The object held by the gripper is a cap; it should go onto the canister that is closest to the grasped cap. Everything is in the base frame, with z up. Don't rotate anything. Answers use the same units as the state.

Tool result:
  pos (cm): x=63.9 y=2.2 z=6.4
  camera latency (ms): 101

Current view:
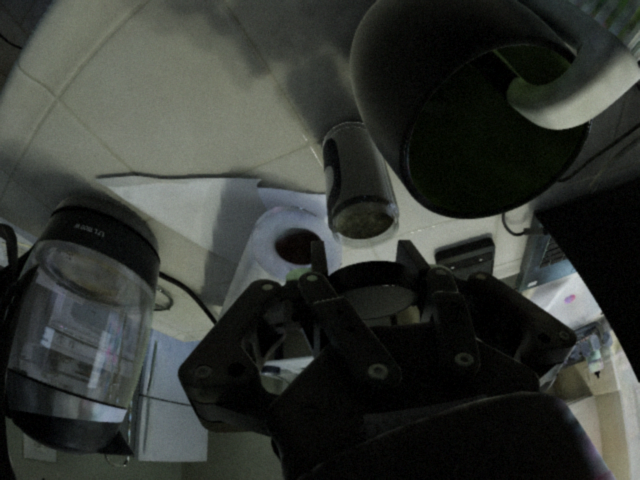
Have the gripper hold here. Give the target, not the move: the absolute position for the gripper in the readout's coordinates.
x=63.9 y=2.2 z=6.4
